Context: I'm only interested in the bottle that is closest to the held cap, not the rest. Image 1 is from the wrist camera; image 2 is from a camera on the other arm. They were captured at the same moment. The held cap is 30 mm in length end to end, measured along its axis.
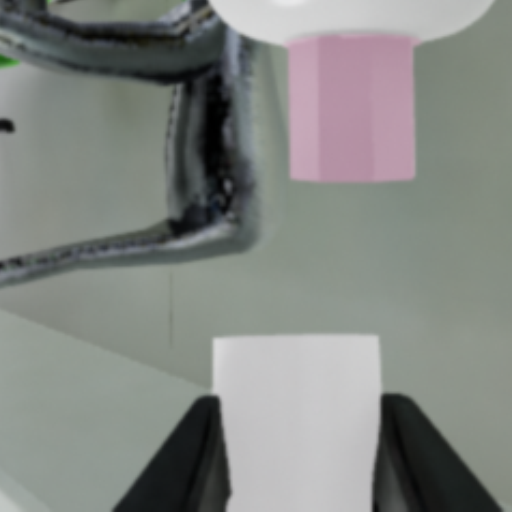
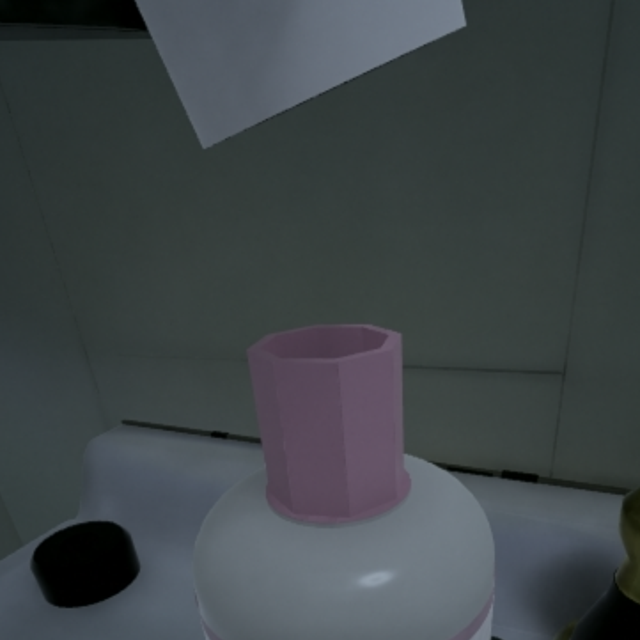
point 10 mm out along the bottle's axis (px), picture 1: (355, 247)
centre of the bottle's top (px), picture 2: (324, 341)
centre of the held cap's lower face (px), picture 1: (296, 337)
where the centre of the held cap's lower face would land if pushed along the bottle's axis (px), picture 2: (348, 358)
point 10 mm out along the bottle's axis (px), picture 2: (315, 248)

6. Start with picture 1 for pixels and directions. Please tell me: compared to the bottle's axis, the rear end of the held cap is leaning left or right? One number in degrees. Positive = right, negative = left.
1
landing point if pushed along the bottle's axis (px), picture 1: (293, 178)
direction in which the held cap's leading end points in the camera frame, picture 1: [-0.02, -0.95, 0.32]

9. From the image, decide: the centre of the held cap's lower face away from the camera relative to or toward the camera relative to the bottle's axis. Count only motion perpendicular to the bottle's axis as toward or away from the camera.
toward
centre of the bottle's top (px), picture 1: (354, 177)
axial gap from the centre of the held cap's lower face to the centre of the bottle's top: 22.9 mm
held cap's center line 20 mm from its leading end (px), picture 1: (298, 493)
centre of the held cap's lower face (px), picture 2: (329, 90)

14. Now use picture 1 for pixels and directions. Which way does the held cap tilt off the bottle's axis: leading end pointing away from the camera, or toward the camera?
away

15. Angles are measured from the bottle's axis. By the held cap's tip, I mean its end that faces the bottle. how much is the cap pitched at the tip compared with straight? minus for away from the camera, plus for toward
-18°
